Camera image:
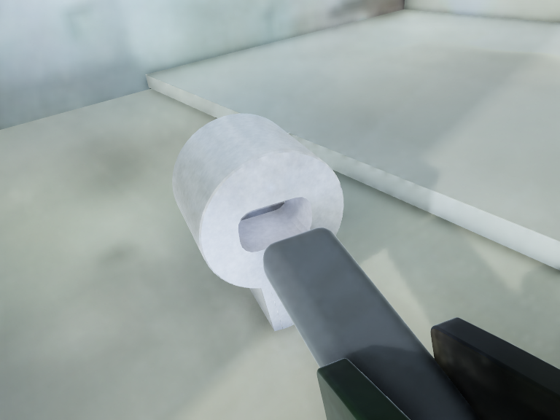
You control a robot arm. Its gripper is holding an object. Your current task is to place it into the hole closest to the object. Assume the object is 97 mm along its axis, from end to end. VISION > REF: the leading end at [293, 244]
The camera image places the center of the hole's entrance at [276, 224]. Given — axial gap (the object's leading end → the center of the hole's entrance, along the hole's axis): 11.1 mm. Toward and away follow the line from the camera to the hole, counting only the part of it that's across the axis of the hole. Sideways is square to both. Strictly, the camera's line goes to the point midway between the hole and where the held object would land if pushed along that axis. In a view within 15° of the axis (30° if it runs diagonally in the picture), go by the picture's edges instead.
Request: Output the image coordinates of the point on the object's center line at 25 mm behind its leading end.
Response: [333, 303]
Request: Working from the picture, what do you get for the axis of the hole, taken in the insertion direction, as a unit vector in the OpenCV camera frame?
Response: [-0.40, -0.46, 0.79]
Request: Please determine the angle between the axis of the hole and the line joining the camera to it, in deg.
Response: 38.5
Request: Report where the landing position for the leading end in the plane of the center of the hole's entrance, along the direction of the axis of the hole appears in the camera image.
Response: [279, 227]
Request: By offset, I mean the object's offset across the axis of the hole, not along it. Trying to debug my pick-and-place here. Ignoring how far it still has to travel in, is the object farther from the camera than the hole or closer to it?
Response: Farther
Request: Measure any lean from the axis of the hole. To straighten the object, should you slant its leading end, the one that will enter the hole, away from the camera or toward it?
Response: away
